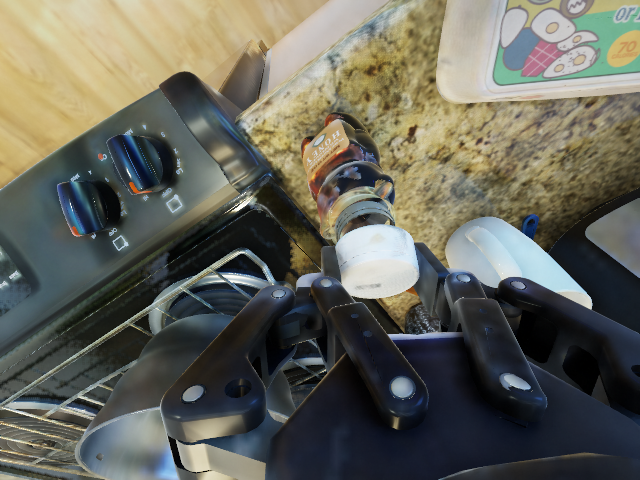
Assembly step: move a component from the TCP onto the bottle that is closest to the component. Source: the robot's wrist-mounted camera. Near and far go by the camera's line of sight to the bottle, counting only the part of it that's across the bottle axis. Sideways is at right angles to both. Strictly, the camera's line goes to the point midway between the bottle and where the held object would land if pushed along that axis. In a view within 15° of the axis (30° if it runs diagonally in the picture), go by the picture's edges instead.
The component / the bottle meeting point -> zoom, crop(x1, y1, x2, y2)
crop(320, 180, 440, 300)
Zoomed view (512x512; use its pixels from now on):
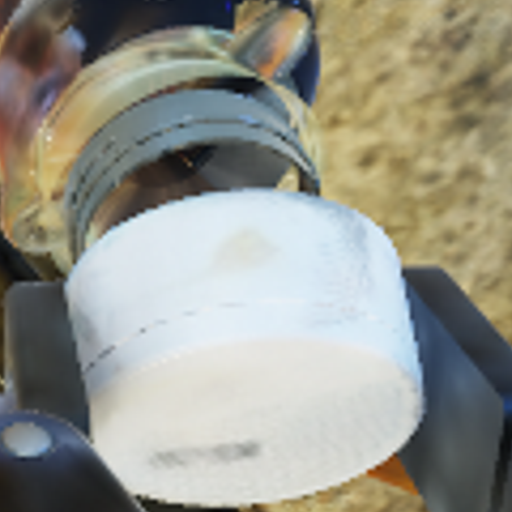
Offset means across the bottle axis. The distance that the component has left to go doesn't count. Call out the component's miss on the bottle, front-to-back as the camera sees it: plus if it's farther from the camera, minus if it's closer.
-3 mm
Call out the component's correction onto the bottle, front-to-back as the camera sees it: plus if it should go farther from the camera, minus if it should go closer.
+3 mm
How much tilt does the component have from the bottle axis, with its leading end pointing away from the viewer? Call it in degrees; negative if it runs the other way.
-13
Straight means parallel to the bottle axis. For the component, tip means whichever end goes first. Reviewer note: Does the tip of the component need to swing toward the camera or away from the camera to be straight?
The tip needs to swing 13° away from the camera.
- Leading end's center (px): (227, 294)
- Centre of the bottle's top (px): (202, 243)
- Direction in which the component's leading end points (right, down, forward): [-0.03, -0.80, 0.60]
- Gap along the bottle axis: 14 mm
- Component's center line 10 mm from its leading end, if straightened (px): (248, 348)
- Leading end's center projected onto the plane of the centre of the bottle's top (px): (201, 225)
